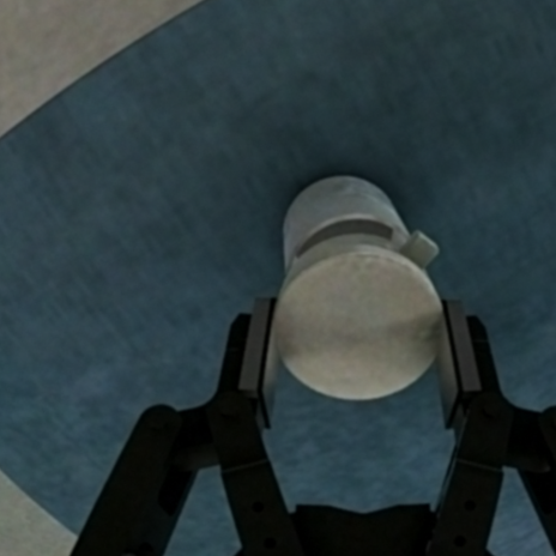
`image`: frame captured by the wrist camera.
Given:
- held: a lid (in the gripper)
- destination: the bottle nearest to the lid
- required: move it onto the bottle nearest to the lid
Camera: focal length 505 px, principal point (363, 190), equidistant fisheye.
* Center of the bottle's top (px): (354, 278)
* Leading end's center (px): (357, 305)
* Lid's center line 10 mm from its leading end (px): (357, 319)
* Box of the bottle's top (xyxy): [285, 213, 421, 335]
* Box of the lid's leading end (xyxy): [280, 233, 432, 367]
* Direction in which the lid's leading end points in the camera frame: [-0.03, -0.25, 0.97]
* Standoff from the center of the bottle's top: 6.0 mm
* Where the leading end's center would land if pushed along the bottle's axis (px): (354, 296)
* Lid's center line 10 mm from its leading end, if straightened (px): (361, 320)
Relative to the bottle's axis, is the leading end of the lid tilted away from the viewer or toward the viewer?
Away
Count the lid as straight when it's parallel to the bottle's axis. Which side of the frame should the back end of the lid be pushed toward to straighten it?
Right
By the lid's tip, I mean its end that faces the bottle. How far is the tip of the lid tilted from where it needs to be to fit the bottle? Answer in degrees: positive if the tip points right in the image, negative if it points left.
+6°
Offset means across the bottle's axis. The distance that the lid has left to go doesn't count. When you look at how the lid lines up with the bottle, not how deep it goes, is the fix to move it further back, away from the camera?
No
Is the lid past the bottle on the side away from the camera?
Yes
